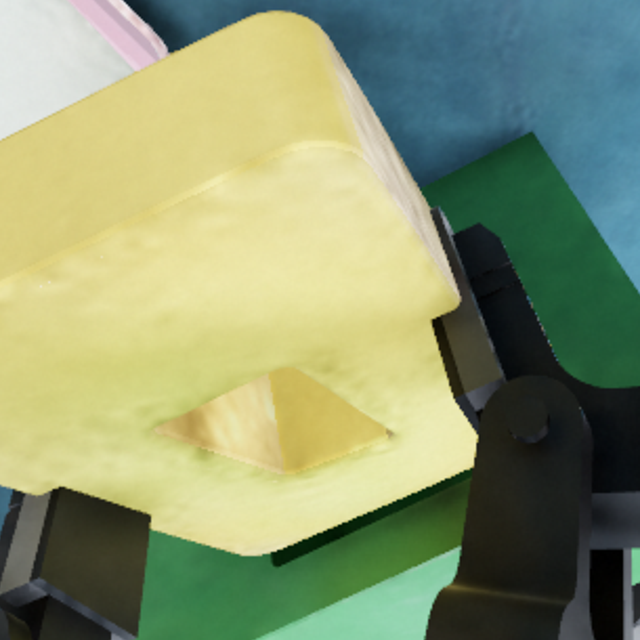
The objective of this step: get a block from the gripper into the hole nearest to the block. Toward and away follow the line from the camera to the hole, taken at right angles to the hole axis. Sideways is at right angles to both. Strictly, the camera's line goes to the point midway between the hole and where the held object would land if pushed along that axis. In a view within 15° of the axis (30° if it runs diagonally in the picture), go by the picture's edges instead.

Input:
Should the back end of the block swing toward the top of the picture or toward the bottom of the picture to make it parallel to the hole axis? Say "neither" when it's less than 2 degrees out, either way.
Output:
Up
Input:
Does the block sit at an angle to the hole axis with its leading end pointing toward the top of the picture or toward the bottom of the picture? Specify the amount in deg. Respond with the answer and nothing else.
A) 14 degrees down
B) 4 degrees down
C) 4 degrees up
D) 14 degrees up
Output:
C
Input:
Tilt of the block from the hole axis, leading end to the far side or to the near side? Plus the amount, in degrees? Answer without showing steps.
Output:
10 degrees to the far side
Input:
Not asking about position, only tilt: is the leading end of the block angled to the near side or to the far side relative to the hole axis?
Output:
Far side
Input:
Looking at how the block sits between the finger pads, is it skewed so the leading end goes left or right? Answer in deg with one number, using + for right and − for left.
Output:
1
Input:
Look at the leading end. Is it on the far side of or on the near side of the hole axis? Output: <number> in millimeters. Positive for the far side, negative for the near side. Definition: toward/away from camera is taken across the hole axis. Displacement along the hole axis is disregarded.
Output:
-3.3
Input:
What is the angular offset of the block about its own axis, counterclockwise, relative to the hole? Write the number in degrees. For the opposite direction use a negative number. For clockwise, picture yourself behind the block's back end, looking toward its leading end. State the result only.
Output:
-1
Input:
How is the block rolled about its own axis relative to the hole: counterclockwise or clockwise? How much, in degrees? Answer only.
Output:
1 degree clockwise
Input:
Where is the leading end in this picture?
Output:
(388, 441)
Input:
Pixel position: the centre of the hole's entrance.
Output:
(398, 450)
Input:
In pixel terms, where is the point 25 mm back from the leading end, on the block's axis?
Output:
(342, 409)
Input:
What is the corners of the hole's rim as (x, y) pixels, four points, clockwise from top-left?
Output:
(264, 462), (514, 341), (556, 437), (272, 570)
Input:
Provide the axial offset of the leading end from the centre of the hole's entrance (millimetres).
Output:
10.1
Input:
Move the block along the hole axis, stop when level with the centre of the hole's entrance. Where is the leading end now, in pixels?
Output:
(406, 459)
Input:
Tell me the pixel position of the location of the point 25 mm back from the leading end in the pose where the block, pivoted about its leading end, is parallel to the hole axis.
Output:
(336, 388)
